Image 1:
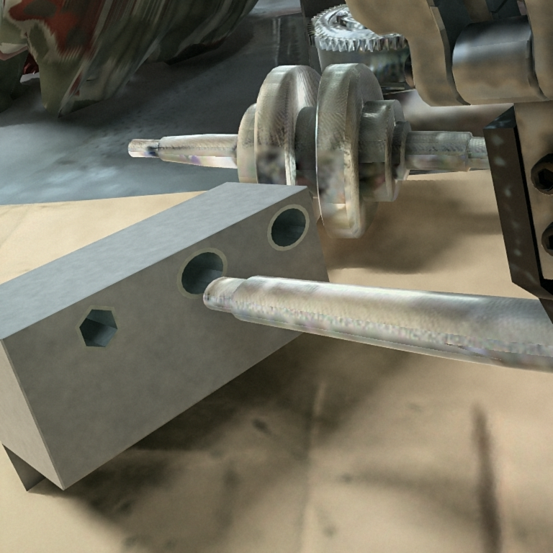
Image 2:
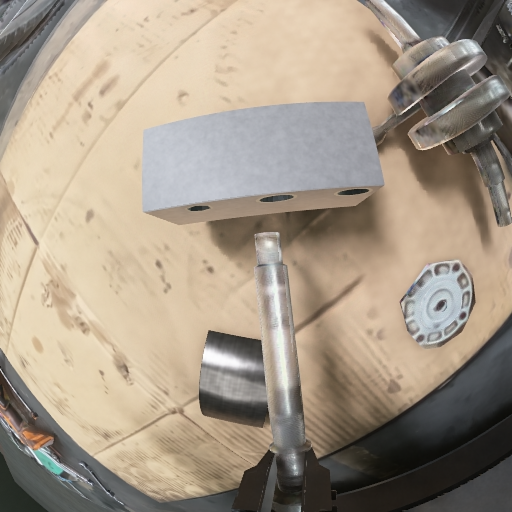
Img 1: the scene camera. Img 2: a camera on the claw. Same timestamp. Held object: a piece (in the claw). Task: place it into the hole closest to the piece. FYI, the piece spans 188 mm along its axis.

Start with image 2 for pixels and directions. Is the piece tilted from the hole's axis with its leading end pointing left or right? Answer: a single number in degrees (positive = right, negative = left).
0

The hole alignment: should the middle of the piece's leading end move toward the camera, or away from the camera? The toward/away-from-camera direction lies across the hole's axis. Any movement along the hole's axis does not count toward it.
Toward

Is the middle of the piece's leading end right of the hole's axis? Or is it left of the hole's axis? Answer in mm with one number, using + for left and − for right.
6.7

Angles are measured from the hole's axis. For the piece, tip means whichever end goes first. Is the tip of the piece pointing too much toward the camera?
No

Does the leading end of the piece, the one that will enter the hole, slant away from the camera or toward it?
away

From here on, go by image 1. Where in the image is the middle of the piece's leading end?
(219, 293)

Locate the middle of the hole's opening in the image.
(202, 273)

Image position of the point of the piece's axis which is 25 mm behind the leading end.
(272, 300)

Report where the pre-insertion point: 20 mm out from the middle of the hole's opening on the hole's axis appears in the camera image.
(241, 281)

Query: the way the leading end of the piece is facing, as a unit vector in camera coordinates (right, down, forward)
[-0.65, -0.06, 0.76]

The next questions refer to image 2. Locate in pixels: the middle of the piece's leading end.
(266, 233)

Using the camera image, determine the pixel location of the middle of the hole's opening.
(276, 198)

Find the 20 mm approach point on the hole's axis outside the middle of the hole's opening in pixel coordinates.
(281, 238)

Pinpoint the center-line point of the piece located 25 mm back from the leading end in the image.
(272, 284)

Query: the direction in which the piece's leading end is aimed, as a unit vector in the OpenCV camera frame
[-0.10, -0.99, 0.09]

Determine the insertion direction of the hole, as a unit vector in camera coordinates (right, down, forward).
[-0.10, -0.99, 0.03]

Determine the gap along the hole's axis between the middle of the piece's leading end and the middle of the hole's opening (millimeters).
16.6

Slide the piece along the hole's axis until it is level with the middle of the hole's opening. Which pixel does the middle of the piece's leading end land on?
(263, 200)

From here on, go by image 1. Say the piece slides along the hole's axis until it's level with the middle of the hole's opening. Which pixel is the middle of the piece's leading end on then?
(187, 285)
